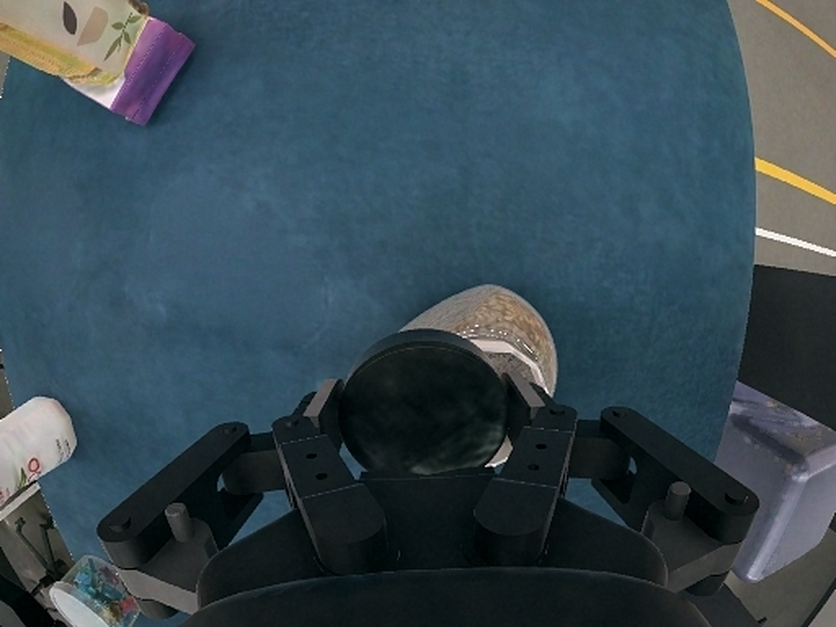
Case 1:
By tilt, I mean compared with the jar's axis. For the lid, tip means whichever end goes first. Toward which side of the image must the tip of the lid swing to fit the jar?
Left

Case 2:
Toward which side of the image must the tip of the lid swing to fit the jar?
Left

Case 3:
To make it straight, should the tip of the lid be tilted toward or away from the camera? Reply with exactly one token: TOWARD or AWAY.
AWAY

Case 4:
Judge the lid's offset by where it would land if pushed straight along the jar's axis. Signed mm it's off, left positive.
23 mm

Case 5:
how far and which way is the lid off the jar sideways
23 mm left

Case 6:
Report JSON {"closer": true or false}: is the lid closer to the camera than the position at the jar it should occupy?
{"closer": true}
